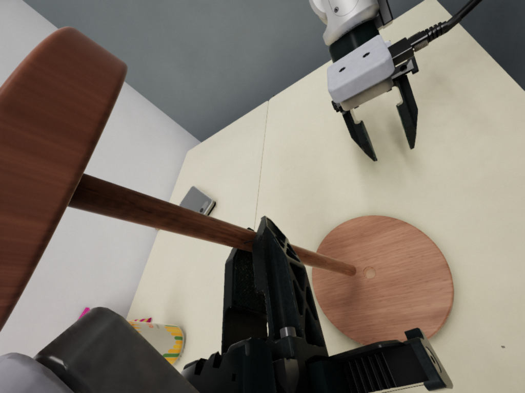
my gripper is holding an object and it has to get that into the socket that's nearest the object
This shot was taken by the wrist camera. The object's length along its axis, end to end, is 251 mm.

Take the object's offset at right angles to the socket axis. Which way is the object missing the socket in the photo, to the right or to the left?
It's missing it to the left.
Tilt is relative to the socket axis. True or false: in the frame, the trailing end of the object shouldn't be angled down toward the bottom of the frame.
True
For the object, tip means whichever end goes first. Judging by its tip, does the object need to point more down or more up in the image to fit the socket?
down
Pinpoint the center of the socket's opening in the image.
(369, 272)
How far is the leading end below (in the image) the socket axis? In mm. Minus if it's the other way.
4
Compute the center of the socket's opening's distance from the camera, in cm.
29.1 cm
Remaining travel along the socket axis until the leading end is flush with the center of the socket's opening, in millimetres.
Hard to tell at this size: roughly 13 to 43 mm. A closer look would settle it.
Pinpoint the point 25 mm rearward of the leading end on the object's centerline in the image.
(340, 267)
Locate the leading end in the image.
(350, 270)
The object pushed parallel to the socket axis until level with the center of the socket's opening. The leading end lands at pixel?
(361, 278)
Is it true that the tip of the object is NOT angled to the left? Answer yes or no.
yes
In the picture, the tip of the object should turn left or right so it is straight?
left
